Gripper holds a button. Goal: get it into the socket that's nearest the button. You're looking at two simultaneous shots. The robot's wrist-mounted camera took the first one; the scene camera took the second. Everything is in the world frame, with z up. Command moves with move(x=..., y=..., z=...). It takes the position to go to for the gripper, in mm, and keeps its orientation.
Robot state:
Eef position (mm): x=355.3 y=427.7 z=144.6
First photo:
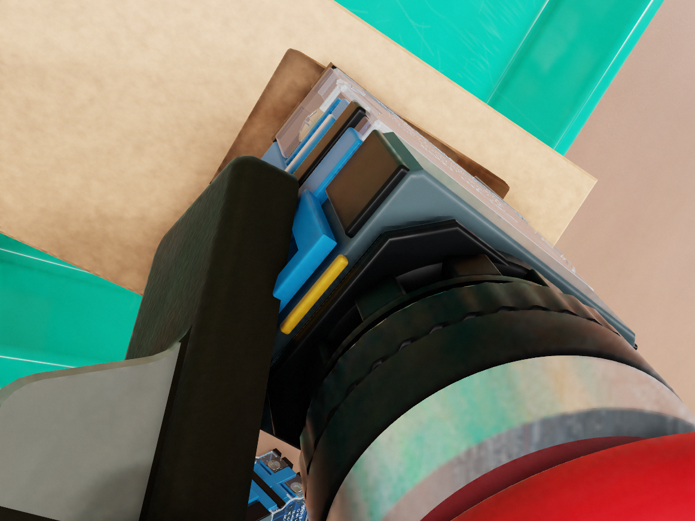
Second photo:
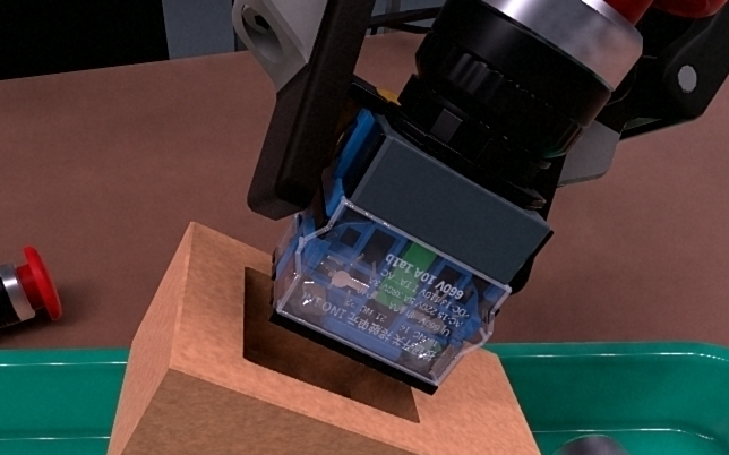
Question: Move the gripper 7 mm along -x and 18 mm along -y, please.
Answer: move(x=348.3, y=409.7, z=144.6)
